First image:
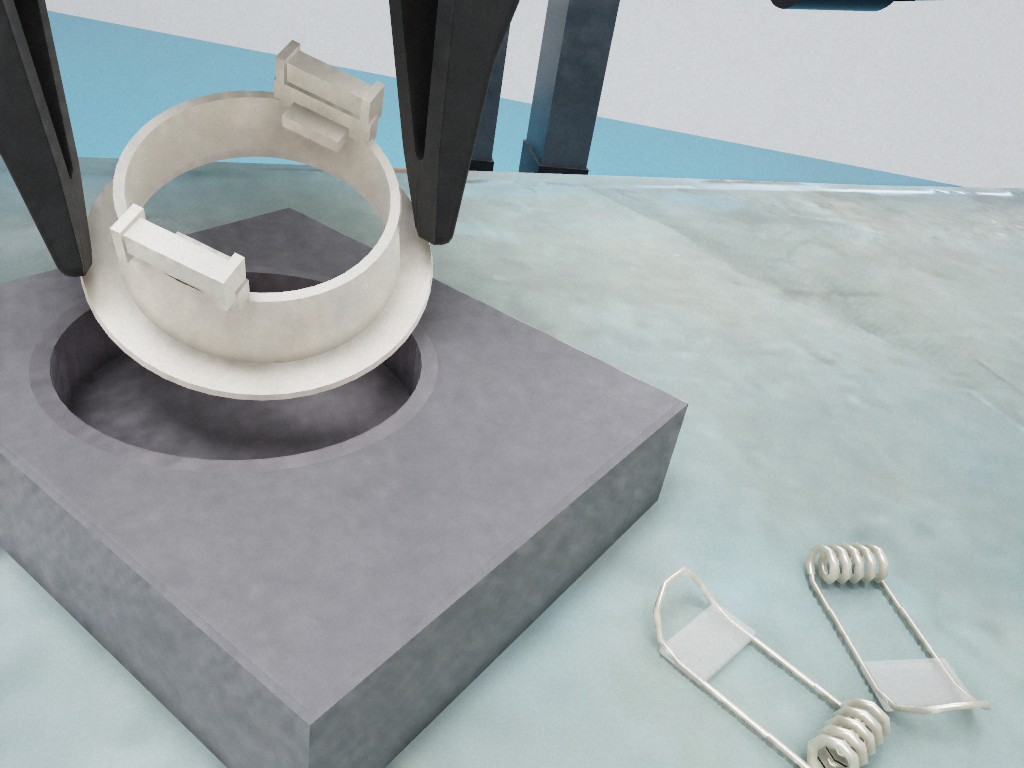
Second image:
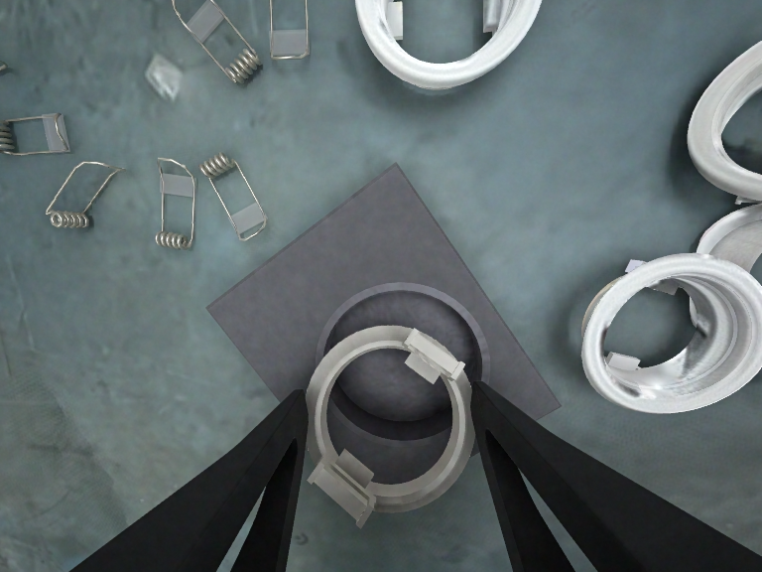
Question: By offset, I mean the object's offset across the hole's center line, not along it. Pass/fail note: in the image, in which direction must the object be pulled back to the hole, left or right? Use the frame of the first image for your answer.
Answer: Left
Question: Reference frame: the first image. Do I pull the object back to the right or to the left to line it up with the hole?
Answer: left
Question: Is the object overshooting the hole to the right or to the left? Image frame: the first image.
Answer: right
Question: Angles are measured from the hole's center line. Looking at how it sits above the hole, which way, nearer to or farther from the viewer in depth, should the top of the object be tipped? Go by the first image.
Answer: Away from the viewer
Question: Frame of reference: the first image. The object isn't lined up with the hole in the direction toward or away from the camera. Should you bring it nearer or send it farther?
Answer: Nearer
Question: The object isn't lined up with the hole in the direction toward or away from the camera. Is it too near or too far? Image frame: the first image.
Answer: Too far
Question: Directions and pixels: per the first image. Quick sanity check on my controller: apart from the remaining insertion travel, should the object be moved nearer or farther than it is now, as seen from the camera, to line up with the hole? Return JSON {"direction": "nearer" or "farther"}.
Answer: {"direction": "nearer"}
